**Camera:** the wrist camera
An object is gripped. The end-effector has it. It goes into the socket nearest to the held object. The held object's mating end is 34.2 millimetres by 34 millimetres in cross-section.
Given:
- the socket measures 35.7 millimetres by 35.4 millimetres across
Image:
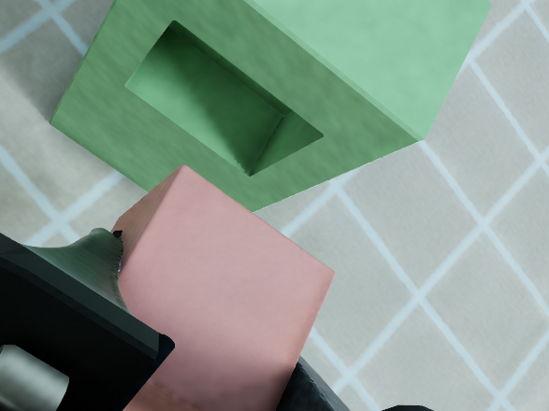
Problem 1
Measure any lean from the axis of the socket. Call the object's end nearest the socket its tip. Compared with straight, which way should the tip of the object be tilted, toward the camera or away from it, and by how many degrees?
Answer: Toward the camera, 6°
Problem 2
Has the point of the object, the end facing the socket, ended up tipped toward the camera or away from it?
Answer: Away from it
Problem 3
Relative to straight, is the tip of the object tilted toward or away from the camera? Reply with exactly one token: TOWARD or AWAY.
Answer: AWAY
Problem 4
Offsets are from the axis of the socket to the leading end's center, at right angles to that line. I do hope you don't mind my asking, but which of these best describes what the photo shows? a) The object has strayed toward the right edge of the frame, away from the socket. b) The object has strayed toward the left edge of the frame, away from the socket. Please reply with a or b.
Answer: a
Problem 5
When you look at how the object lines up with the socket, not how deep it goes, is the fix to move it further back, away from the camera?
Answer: Yes
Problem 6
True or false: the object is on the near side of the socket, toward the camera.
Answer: True
